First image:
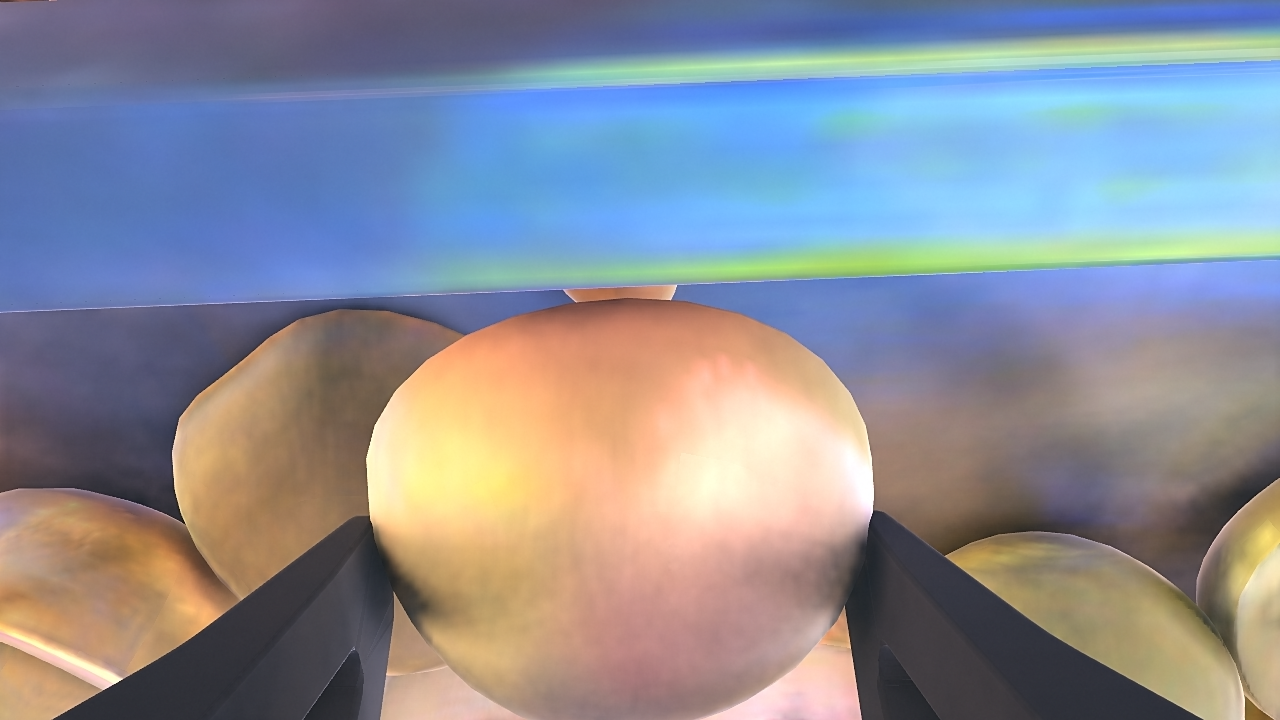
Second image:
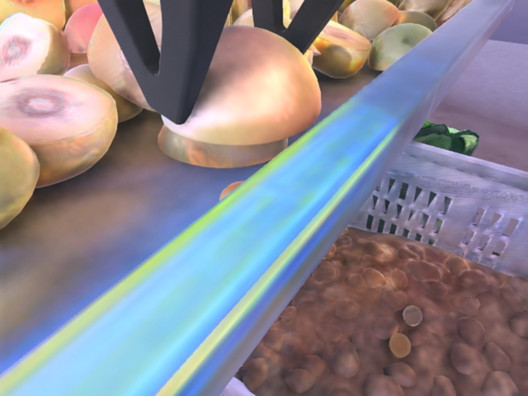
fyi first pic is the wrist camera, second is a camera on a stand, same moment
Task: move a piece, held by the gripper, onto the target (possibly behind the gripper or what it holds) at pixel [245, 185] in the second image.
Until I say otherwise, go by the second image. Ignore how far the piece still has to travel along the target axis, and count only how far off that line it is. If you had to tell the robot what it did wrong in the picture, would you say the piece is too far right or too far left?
I'd say it's too far right.
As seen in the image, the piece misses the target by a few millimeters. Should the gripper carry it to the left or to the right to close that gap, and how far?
To the left, 0.9 mm
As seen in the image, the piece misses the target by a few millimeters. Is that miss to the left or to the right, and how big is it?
To the right, 0.9 mm
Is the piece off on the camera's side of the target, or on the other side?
the camera's side
